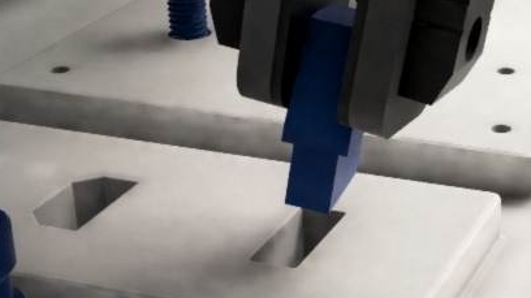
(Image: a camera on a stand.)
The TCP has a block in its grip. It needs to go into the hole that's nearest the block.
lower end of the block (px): [321, 187]
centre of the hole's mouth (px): [299, 235]
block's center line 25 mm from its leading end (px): [348, 23]
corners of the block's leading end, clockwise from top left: [315, 162], [356, 171], [328, 214], [284, 203]
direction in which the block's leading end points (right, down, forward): [-0.19, 0.90, 0.40]
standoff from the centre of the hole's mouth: 8.6 mm
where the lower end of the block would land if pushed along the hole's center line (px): [323, 239]
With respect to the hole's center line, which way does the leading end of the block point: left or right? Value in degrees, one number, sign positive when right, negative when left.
-10
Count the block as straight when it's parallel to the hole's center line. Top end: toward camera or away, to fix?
toward
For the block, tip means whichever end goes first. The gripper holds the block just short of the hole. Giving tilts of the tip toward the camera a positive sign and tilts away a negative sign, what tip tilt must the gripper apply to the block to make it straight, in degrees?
-2°
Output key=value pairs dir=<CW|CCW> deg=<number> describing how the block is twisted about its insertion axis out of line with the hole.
dir=CCW deg=9
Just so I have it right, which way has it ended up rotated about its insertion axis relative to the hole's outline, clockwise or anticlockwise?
Anticlockwise
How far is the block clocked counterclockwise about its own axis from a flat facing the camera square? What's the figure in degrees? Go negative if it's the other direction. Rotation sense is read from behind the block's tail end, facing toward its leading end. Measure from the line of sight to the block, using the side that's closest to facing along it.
-11
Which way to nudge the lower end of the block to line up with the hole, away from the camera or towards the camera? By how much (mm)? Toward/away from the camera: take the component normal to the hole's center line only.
away, 1.8 mm
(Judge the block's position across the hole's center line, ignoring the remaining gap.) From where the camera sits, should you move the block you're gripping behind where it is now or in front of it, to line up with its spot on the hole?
Behind
